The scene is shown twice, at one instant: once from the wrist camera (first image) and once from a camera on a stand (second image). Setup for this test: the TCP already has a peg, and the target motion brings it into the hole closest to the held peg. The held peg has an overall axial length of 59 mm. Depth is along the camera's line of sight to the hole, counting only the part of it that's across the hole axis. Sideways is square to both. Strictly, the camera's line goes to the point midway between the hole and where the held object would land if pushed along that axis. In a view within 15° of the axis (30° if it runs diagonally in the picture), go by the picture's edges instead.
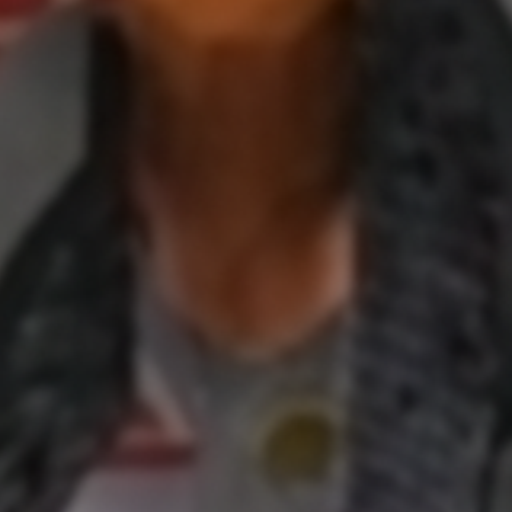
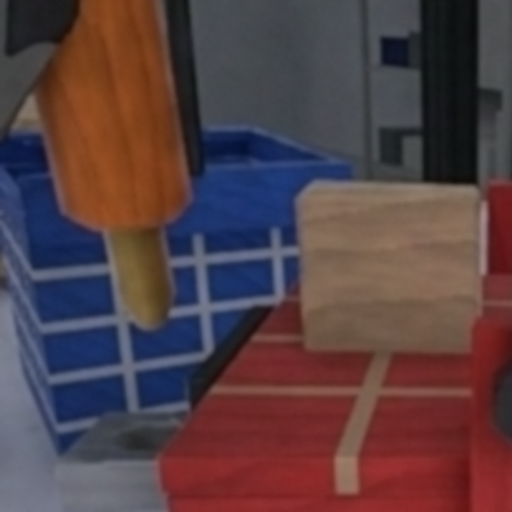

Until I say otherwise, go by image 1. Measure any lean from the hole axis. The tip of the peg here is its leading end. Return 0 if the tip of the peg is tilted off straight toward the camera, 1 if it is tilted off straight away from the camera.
1
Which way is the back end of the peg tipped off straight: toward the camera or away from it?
The back end is tipped toward the camera.
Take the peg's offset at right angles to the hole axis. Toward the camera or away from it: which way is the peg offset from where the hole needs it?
Away
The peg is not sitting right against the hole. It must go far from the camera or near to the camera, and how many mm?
Near to the camera, by 1.6 mm.
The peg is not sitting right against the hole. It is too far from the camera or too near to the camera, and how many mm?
Too far from the camera, by 1.6 mm.
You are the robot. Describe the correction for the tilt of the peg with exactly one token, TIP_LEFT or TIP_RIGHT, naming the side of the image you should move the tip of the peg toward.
TIP_RIGHT
